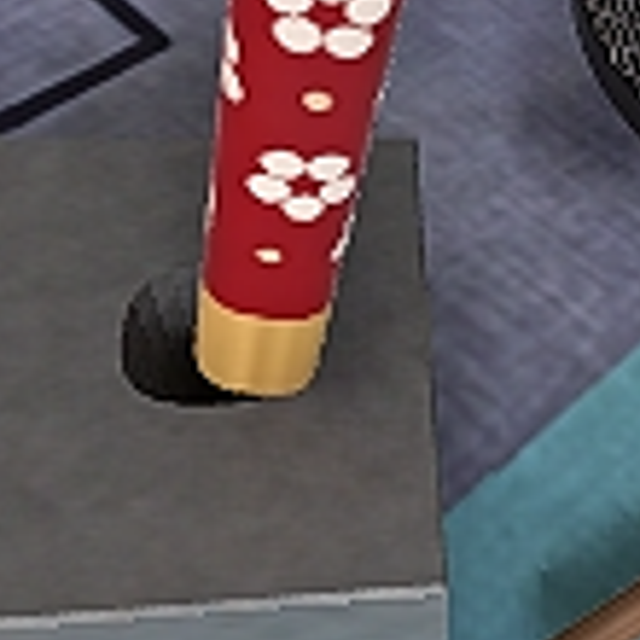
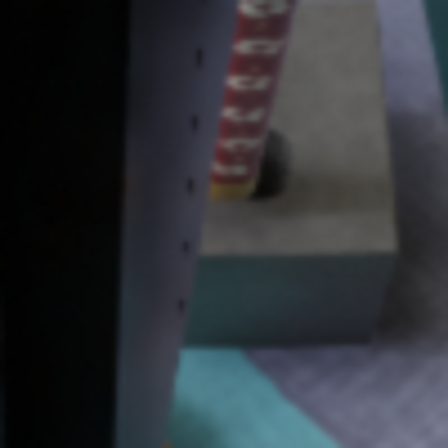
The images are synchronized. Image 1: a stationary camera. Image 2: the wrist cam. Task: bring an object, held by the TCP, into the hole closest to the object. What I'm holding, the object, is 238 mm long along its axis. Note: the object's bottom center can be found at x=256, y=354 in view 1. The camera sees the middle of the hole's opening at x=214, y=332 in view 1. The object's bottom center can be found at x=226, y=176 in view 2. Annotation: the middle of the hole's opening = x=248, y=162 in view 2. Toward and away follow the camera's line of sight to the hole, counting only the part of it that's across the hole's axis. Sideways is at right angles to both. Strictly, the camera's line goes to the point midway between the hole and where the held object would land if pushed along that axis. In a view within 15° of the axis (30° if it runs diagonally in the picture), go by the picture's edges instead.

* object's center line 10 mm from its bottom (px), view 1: x=272, y=258
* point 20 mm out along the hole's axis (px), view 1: x=155, y=110
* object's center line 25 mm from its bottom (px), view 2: x=237, y=117
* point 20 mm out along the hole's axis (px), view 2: x=258, y=86
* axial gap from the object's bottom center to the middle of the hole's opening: 1.4 mm
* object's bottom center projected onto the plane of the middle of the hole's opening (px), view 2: x=225, y=181
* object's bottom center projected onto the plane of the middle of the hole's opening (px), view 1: x=259, y=366
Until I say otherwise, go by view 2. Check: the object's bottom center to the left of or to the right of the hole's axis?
left
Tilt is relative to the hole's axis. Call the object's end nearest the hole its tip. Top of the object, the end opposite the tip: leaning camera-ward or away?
Camera-ward
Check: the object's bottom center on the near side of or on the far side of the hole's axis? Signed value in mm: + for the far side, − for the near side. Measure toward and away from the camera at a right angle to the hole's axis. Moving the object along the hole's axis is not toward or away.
-3.3
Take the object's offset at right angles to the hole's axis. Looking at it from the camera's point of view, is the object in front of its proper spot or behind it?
front
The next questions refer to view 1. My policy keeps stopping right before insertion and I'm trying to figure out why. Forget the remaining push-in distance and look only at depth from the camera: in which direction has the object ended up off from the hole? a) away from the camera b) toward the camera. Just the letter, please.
b
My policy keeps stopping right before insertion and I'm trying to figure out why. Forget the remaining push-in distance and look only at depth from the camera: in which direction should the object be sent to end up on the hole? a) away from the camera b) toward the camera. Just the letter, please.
a
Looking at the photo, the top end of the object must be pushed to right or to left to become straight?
left
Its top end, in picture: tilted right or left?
right
